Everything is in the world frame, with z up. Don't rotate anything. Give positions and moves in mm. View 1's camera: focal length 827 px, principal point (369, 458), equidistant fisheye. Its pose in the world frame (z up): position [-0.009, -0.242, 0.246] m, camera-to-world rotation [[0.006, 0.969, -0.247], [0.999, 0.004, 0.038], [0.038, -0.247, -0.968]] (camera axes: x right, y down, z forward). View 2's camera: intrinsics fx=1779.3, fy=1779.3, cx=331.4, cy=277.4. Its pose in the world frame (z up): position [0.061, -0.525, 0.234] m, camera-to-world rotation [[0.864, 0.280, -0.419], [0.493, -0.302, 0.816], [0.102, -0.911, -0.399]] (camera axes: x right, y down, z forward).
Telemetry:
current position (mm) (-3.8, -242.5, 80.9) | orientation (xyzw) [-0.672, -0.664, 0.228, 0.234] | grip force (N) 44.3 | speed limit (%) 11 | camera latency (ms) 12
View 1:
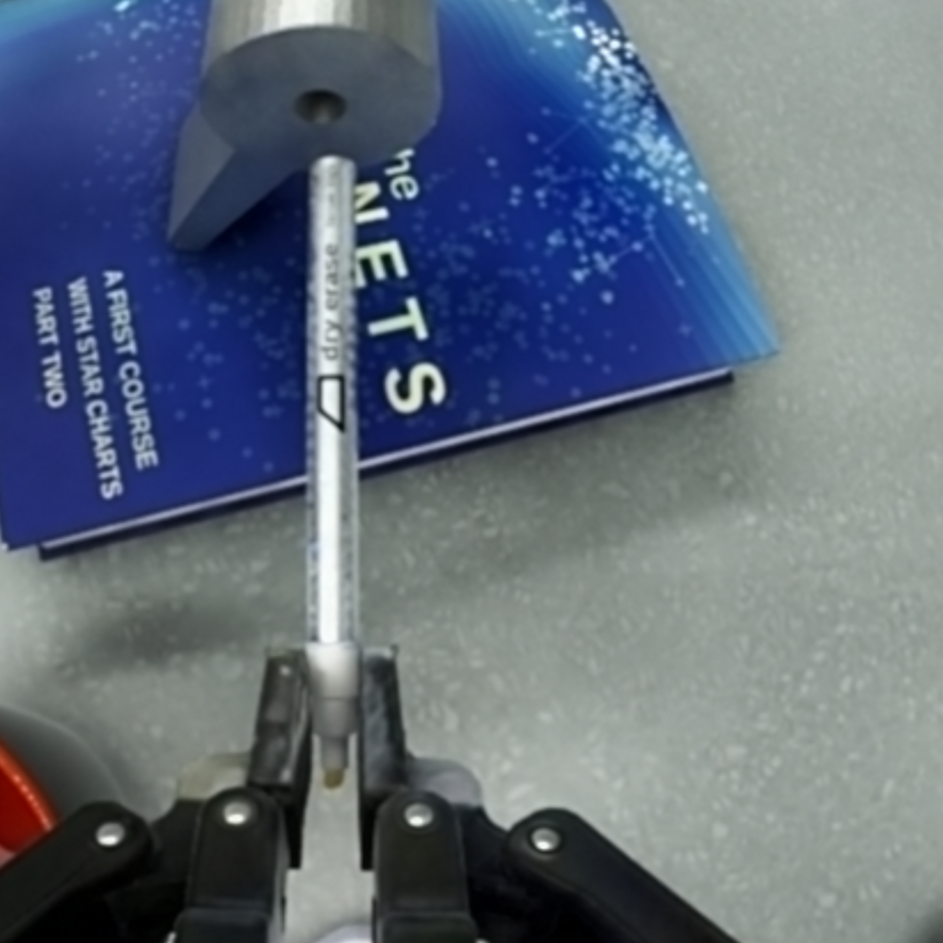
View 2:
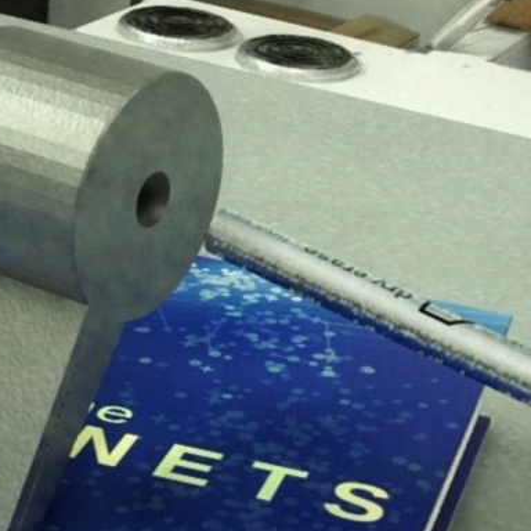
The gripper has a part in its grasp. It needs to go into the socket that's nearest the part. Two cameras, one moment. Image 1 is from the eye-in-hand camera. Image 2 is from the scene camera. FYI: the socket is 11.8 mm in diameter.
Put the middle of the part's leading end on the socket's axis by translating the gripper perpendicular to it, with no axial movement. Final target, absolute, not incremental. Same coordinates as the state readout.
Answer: (-3.8, -245.5, 84.3)
